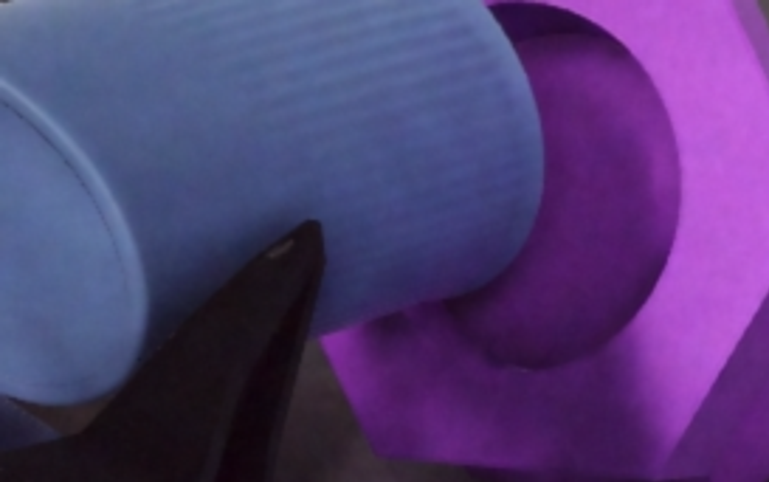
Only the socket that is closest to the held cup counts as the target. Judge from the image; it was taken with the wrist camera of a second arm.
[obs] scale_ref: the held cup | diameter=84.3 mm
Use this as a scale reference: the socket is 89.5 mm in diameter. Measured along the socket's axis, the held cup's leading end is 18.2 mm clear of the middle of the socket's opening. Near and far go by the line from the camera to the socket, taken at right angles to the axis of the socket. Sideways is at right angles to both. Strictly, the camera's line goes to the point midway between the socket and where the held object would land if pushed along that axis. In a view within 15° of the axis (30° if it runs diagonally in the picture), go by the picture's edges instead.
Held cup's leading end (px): (379, 124)
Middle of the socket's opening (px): (515, 190)
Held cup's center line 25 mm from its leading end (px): (312, 143)
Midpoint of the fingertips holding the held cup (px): (135, 158)
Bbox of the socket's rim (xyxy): [360, 1, 681, 370]
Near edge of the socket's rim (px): (671, 250)
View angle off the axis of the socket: 33°
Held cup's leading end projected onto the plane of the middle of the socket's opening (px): (428, 143)
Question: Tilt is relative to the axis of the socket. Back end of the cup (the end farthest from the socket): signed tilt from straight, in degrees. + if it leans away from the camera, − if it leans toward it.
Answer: -10°
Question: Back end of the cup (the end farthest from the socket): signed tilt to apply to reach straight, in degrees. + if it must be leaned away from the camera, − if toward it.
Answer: 10°
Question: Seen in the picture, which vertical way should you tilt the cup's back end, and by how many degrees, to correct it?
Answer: Up, 21°
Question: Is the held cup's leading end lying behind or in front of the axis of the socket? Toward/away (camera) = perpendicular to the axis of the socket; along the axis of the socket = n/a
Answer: Behind
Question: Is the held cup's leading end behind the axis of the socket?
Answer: Yes
